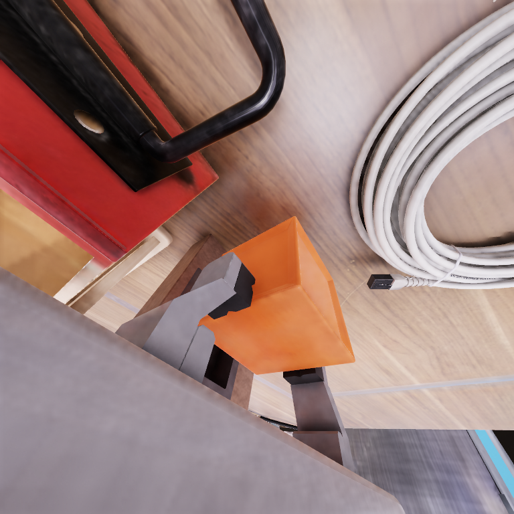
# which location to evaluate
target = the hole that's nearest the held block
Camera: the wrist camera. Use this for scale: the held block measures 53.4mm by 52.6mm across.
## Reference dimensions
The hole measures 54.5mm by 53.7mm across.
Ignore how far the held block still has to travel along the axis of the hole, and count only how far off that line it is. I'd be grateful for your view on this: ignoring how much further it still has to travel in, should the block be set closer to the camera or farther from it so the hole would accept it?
farther
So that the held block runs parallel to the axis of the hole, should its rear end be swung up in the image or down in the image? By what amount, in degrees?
1 degree down
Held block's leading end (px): (237, 310)
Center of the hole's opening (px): (212, 330)
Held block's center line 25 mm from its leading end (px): (272, 298)
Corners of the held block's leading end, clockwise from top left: (221, 254), (265, 301), (256, 375), (186, 325)
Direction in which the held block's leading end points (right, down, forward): [-0.81, 0.39, 0.43]
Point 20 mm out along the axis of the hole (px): (233, 324)
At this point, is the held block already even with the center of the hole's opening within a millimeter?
No
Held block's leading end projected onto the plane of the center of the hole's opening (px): (203, 320)
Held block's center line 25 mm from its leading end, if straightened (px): (271, 299)
